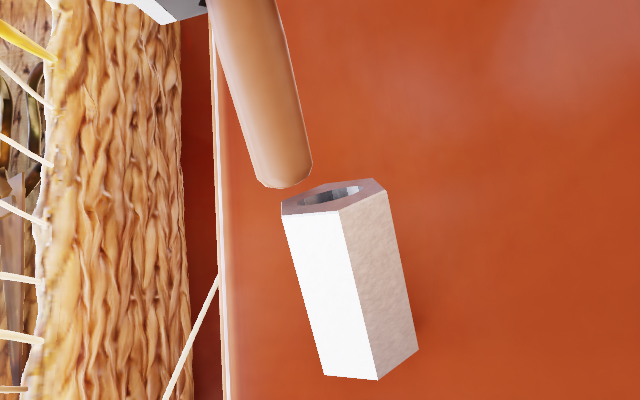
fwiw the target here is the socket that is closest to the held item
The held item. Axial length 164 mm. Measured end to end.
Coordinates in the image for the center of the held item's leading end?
[288, 183]
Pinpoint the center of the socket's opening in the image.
[330, 195]
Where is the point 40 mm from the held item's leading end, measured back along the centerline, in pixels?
[251, 41]
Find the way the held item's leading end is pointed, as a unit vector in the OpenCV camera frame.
[0.23, 0.94, 0.26]
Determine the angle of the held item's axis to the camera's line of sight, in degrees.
78°
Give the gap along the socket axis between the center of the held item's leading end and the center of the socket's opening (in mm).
4.3 mm
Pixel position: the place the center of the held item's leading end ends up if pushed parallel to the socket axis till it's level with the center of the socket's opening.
[292, 197]
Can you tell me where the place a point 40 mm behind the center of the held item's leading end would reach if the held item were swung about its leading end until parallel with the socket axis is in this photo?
[251, 42]
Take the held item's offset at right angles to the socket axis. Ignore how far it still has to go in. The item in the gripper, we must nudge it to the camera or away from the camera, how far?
To the camera, 8.6 mm.
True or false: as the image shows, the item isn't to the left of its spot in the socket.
False
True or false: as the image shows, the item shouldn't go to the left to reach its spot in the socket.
True
